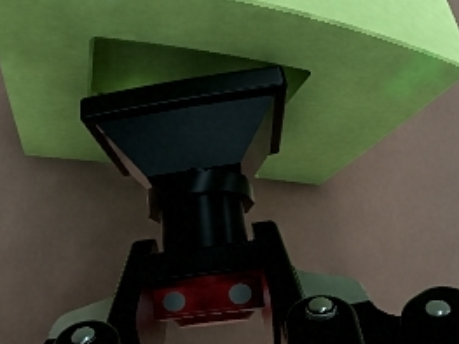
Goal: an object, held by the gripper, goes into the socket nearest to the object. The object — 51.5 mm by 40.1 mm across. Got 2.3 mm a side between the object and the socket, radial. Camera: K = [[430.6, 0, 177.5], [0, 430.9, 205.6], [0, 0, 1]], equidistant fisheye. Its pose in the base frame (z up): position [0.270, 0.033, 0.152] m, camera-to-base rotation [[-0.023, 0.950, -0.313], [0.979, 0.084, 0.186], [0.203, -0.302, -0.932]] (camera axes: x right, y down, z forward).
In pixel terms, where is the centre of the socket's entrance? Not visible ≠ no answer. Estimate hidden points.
(187, 99)

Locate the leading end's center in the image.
(189, 116)

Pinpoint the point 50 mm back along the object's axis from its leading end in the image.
(210, 295)

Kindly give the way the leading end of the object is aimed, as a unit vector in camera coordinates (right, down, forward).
[-0.10, -0.94, 0.32]

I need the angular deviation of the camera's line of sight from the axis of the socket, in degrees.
57.6°

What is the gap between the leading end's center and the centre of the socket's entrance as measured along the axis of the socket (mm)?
4.1 mm

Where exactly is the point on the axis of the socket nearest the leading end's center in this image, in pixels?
(187, 111)

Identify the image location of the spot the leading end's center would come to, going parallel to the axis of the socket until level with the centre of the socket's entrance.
(189, 104)

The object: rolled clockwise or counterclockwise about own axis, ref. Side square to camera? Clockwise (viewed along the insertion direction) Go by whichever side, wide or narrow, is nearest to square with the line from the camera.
counterclockwise

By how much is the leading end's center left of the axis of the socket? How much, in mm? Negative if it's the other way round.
-0.7

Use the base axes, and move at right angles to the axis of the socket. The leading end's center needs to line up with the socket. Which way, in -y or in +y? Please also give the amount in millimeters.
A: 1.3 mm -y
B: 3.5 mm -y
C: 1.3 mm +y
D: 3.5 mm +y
A

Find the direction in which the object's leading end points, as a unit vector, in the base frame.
[-0.99, -0.11, -0.03]

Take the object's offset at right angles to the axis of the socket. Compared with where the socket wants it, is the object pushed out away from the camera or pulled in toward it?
Pushed out

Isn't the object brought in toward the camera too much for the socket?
No

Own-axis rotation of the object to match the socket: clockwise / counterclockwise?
clockwise

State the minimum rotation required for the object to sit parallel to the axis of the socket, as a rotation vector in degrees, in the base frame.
[0, 2, -7]

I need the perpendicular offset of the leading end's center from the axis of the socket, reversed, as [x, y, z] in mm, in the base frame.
[0.0, -1.3, 2.7]

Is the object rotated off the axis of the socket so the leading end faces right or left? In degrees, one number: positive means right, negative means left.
-6.8

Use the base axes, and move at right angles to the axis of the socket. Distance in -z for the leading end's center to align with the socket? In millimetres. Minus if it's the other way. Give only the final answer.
-2.7
